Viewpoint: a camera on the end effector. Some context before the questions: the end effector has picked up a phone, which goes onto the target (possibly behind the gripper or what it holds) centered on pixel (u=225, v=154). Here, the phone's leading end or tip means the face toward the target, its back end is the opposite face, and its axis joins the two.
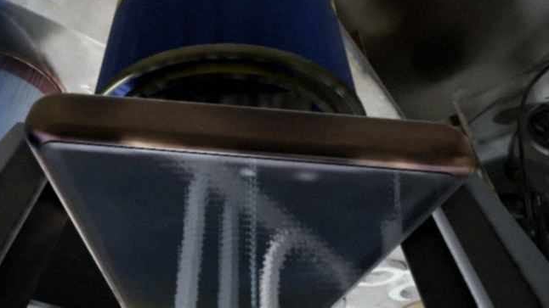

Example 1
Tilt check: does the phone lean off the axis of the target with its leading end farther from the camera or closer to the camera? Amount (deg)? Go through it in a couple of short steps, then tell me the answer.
If it were straight, the phone would be seen about 71° from end-on
It's seen about 71° from end-on
Its back end leans 71 - 71 = 0°
Final answer: 0°
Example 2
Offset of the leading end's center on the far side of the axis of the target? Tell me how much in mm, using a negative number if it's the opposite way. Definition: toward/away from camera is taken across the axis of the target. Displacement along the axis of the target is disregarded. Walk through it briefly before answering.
Leading end at (226, 260), target at (225, 154)
Gap along the axis ≈ 42.8 mm
Pushed straight on, it lands at (226, 152)
Its miss has a component of 2.3 px closer to the camera
Scale that way ≈ 1.39 px/mm
Offset = 2.3 / 1.39 = 1.7 mm
Final answer: -1.7
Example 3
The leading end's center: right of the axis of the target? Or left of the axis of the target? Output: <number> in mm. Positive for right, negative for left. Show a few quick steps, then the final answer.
Leading end at (226, 260), target at (225, 154)
Gap along the axis ≈ 42.8 mm
Pushed straight on, it lands at (226, 152)
Its miss has a component of 1.1 px right
Scale that way ≈ 2.53 px/mm
Offset = 1.1 / 2.53 = 0.4 mm
Final answer: +0.4
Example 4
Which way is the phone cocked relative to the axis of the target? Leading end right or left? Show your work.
Leading end at (226, 260)
10 mm back along its center line: (224, 291)
If it were straight, that would be at (226, 291)
The difference has a component of 1.9 px left
At about 3.15 px/mm, that's 1.9 / 3.15 = 0.6 mm
Its back end leans asin(0.6 / 10) = 3° that way, so its leading end points right
Final answer: Right
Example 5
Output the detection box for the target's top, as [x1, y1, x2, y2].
[81, 51, 369, 214]
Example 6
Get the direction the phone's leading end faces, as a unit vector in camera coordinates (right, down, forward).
[0.06, -0.80, 0.60]
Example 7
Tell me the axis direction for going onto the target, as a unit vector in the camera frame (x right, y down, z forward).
[0.00, -0.80, 0.61]
